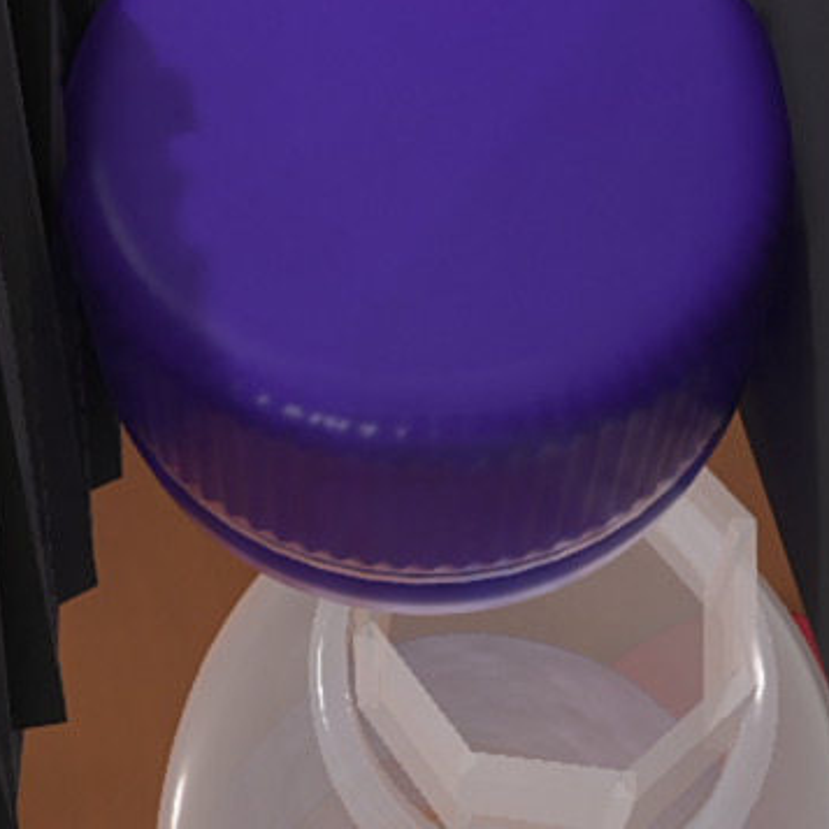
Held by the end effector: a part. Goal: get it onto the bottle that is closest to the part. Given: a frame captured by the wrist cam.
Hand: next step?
Move the part 8.7 mm right and 1.1 mm closer to the camera. Then guide it straight on.
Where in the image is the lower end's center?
(425, 297)
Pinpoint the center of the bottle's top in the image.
(560, 574)
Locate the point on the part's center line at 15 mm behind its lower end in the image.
(425, 109)
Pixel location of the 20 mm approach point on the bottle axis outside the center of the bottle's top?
(592, 422)
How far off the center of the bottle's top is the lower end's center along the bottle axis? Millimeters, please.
28.1 mm
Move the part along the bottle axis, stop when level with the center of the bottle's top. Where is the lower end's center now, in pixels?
(416, 535)
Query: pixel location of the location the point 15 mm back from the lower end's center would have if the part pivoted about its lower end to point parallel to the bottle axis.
(431, 109)
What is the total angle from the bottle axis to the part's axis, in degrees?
1°
